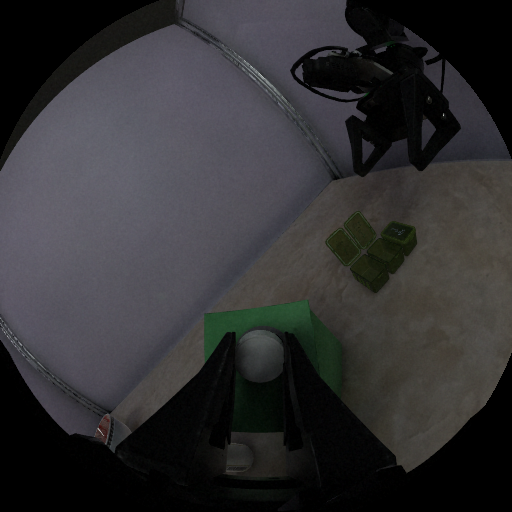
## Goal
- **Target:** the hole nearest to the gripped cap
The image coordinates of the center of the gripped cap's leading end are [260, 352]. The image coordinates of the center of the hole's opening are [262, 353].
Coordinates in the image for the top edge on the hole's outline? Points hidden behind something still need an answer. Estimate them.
[262, 330]

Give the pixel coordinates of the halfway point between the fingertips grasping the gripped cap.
[260, 341]

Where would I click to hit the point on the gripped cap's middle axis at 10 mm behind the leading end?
[260, 358]

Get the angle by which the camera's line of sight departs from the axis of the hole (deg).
11

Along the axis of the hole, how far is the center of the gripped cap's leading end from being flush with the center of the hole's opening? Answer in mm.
Can't tell exactly when looking along the axis: roughly 0 to 12 mm. A look from the side would settle it.

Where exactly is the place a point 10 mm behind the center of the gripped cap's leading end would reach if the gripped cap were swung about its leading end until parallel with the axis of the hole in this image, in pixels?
[256, 352]

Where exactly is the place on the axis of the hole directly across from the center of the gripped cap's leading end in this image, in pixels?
[260, 353]

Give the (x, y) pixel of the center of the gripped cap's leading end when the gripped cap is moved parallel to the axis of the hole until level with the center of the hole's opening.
[262, 352]

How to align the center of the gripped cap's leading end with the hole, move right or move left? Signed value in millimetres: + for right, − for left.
-0.2

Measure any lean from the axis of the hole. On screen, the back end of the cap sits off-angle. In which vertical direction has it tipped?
Down

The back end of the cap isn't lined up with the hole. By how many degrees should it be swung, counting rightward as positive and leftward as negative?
-10°

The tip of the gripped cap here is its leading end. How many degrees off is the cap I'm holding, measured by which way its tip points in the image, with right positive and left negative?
-10°
